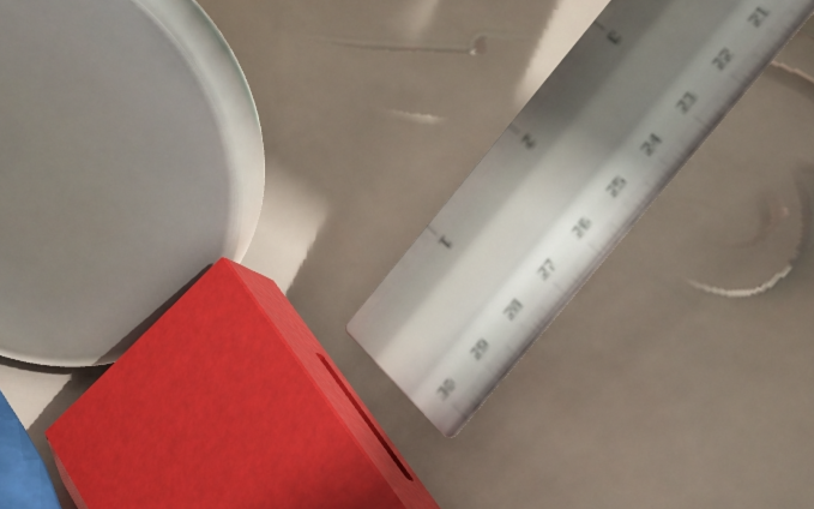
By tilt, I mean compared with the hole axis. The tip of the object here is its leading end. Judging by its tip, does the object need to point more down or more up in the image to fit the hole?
up
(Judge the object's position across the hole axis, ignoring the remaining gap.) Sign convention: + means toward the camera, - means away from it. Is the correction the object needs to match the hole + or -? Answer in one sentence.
The correction is +.
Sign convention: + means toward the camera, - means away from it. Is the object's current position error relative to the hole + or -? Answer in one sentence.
The error is -.
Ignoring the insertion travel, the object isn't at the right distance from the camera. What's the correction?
Bring it closer to the camera.
